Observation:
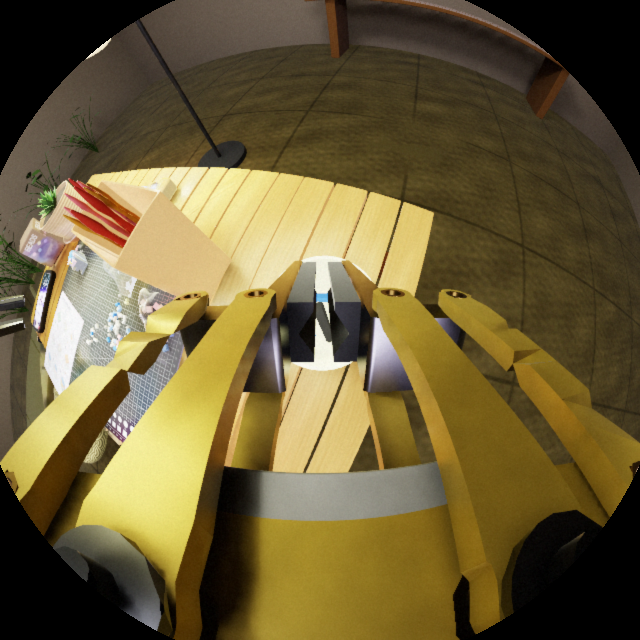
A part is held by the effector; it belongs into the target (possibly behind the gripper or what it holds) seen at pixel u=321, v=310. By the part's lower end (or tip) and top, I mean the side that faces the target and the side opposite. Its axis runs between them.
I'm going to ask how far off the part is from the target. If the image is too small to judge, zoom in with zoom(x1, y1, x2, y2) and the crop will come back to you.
zoom(210, 210, 430, 430)
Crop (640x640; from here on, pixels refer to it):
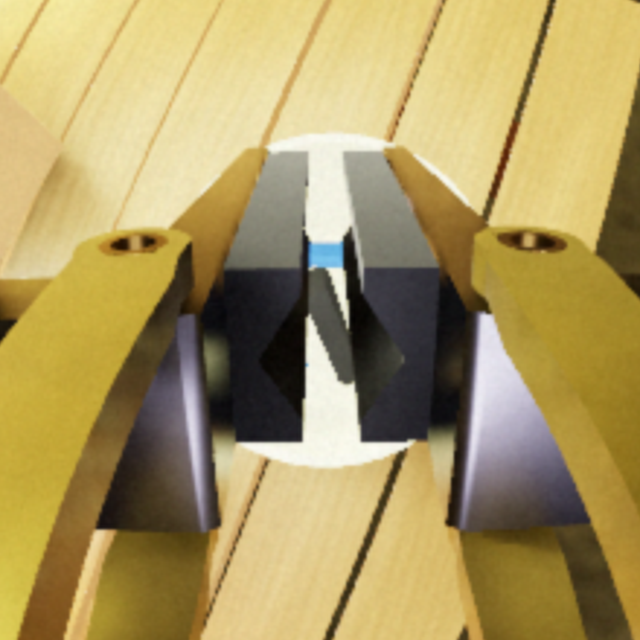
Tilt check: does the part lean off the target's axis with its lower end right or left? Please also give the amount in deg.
Can't tell exactly from this view: somewhere between 28.0 degrees left and 9.0 degrees right. A closer look or another angle would help.
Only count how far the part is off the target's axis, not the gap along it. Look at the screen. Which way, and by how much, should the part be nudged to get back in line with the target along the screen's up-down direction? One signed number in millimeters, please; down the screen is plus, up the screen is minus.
-5.5 mm
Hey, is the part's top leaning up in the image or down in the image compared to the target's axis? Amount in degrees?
Unclear from this view: somewhere between 31.0 degrees up and 6.0 degrees down. A closer look or another angle would help.
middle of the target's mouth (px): (325, 291)
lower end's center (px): (326, 257)
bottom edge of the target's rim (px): (325, 456)
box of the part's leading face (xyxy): [305, 247, 346, 267]
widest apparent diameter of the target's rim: 319 px
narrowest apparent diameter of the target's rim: 309 px
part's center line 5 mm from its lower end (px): (326, 250)
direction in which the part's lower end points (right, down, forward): [0.01, 0.18, 0.98]
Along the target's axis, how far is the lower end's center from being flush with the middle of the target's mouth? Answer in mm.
Unclear when looking along the axis: roughly 42 to 63 mm. A side view would settle it.
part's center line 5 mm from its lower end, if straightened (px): (323, 250)
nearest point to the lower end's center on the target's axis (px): (298, 231)
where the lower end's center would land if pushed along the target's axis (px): (345, 310)
